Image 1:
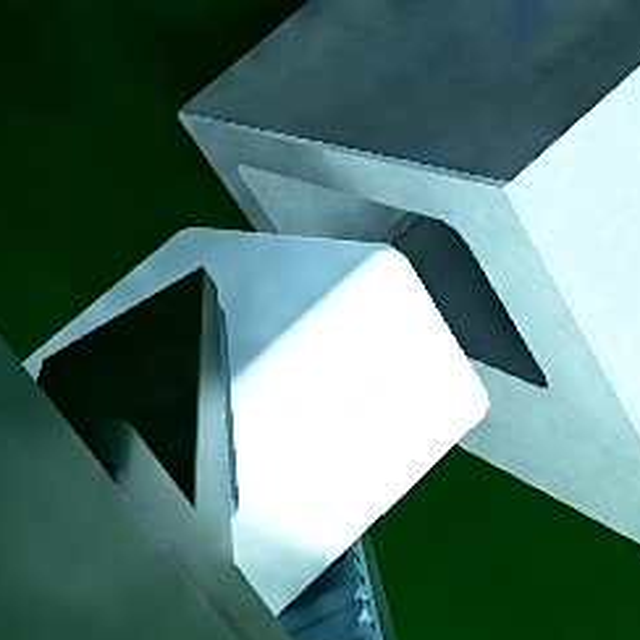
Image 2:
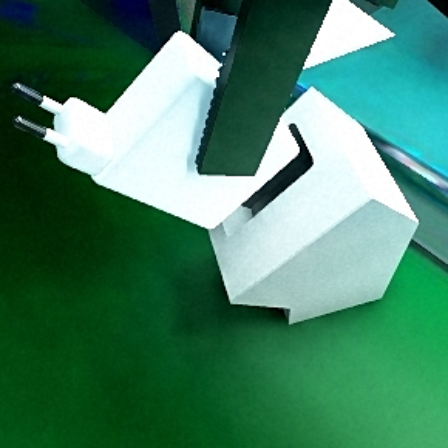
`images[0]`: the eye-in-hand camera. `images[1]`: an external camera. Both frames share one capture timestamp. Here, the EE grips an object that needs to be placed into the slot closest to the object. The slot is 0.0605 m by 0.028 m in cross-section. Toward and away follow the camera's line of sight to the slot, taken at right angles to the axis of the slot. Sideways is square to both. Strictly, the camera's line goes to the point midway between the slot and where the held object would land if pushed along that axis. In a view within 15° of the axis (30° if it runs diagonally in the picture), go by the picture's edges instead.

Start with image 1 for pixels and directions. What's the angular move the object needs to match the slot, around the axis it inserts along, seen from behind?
4.5 degrees clockwise
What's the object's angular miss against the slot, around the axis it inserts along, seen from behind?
4.5 degrees counterclockwise
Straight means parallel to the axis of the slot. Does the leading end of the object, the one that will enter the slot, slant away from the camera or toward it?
away
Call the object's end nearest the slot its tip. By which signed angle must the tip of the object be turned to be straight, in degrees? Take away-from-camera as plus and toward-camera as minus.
-6.4°
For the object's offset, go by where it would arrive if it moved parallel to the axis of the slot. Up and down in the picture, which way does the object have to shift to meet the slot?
Down
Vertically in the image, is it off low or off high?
High
